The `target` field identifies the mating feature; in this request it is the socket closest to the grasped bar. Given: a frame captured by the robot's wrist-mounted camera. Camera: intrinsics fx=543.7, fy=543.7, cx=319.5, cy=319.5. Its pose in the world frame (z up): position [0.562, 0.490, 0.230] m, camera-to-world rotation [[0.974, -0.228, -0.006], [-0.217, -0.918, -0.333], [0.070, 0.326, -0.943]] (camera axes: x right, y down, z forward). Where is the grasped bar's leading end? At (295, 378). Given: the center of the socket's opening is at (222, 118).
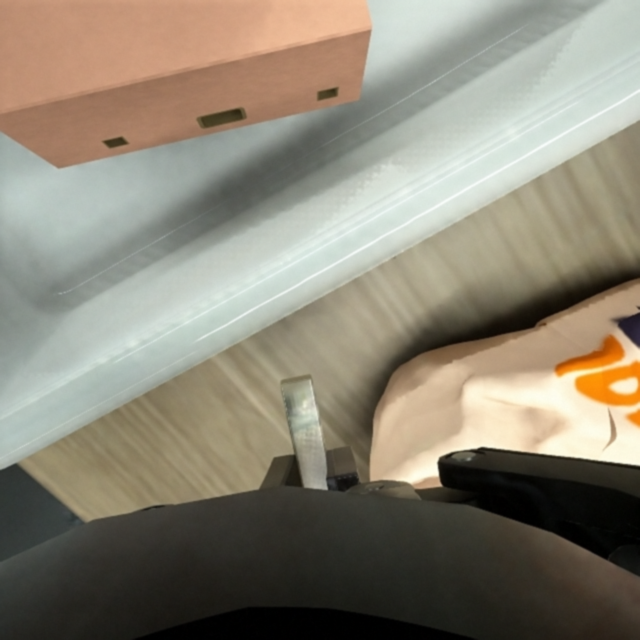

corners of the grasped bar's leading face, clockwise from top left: (279, 379), (311, 373), (311, 377), (279, 384)
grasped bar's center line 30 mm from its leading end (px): (315, 477)
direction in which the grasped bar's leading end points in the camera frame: [-0.19, -0.97, -0.15]
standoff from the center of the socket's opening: 75.9 mm
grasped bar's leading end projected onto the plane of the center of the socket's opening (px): (235, 118)
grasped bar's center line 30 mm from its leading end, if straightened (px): (319, 483)
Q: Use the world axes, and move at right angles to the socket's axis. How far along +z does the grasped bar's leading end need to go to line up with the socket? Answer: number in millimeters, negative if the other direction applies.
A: +2.0
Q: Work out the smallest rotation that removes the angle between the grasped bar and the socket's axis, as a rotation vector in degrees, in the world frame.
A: [-10, 1, 2]
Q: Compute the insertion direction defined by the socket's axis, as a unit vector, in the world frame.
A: [0.00, 0.93, -0.36]
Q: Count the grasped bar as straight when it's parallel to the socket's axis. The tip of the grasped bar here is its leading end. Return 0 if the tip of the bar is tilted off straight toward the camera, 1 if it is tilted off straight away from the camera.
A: 0
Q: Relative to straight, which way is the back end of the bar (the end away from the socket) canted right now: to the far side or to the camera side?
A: Far side
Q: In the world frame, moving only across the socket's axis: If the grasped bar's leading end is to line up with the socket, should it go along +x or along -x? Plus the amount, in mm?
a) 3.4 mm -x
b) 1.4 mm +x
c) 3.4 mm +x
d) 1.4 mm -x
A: a
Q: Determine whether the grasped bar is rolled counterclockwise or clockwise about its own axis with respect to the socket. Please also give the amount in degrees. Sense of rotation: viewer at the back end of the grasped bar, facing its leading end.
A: clockwise, 1°
